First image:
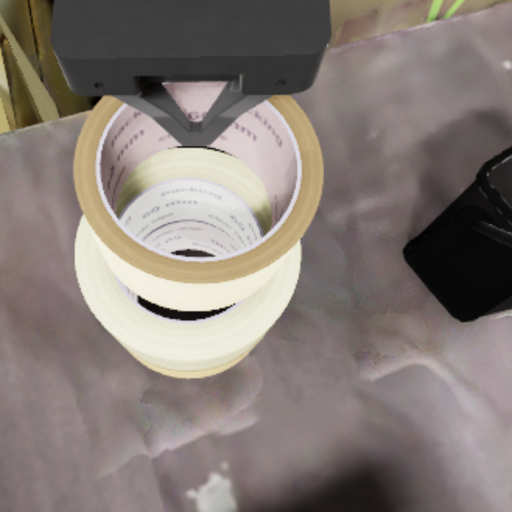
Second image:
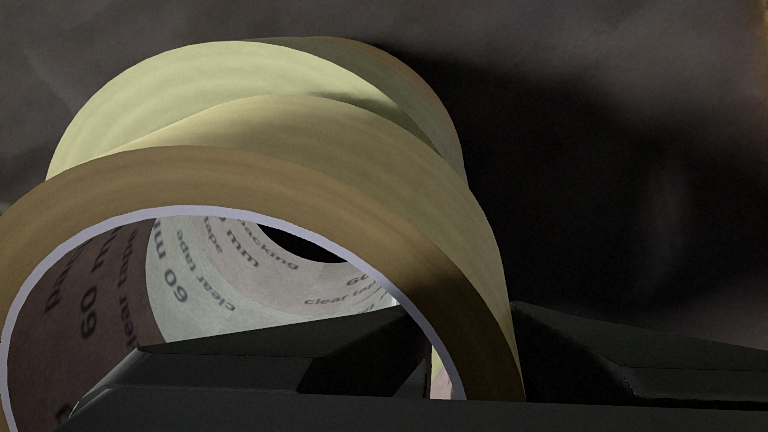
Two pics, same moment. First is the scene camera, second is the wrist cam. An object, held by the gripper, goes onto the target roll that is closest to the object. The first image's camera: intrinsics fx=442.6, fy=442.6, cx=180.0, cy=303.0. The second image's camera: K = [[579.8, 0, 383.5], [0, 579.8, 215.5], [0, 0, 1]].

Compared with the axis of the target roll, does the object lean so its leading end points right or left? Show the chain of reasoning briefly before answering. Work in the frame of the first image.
Leading end at x=193, y=214
30 mm back along its center line: x=196, y=184
If it were straight, that would be at x=193, y=183
The difference has a component of 3.0 px right
At about 2.39 px/mm, that's 3.0 / 2.39 = 1.3 mm
Its tail end leans asin(1.3 / 30) = 2° that way, so its leading end points left
Answer: left
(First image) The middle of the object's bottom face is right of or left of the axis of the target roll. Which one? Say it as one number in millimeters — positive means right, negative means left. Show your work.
Leading end at x=193, y=214, target roll at x=187, y=247
Gap along the axis ≈ 7.7 mm
Pushed straight on, it lands at x=193, y=221
Its miss has a component of 7.2 px right
Scale that way ≈ 2.01 px/mm
Offset = 7.2 / 2.01 = 3.6 mm
Answer: 3.6
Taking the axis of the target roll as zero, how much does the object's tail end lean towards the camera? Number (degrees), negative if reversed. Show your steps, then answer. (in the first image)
Leading end at x=193, y=214
30 mm back along its center line: x=196, y=184
If it were straight, that would be at x=193, y=183
The difference has a component of 0.7 px closer to the camera
At about 2.16 px/mm, that's 0.7 / 2.16 = 0.3 mm
Its tail end leans asin(0.3 / 30) = 1° that way, so its leading end points farther from the camera
Answer: 1
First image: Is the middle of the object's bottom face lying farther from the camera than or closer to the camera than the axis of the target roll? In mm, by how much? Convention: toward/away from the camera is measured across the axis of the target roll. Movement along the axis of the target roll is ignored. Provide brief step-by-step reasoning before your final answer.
The first image: leading end at x=193, y=214, target roll at x=187, y=247
The second image: leading end at x=299, y=298, target roll at x=251, y=274
Let g be the gap along the axis, d the offset away from the first image's camera, and s the offset to the right in the first image
s ≈ 3.6 mm
In the first image it looks 15.6 mm out along the axis: 0.36 g + 0.93 d - 0.02 s = 15.6
In the second image it looks -2.2 mm out along the axis: 0.5 g - 0.6 d + 0.62 s = -2.2
Solving: g = 7.8 mm, d = 13.8 mm
Answer: farther, 13.8 mm
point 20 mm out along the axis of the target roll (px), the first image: x=186, y=231
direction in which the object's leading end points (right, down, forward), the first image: [-0.01, 0.23, 0.97]
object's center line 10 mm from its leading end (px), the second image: x=287, y=320
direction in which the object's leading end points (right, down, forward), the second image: [0.12, -0.35, 0.93]
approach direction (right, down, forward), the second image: [0.11, -0.31, 0.95]
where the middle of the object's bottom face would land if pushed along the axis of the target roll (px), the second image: x=306, y=285
